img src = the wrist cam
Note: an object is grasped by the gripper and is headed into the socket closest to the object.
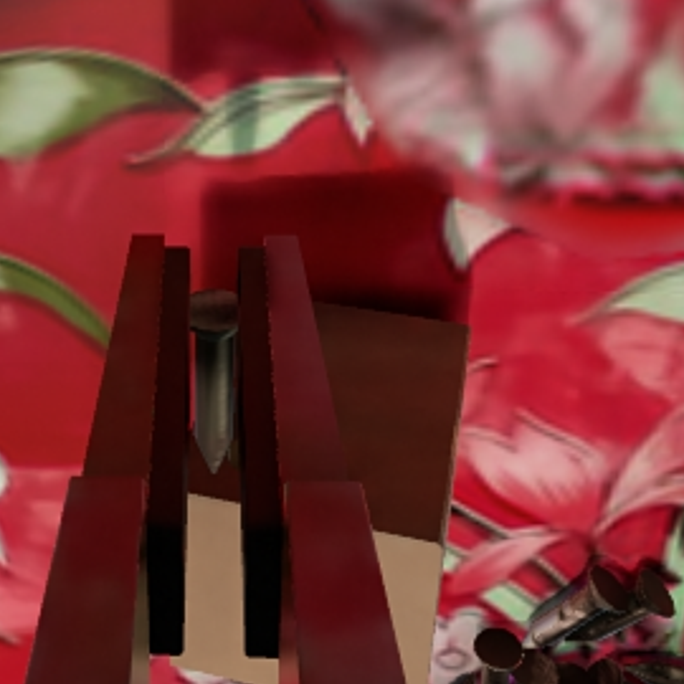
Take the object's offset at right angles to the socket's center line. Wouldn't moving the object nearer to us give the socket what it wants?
No

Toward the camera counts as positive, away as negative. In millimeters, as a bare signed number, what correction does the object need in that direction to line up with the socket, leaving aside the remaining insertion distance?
-6.3

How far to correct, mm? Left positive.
-5.5 mm

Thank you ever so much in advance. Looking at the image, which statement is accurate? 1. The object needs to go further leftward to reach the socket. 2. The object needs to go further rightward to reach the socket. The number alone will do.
2
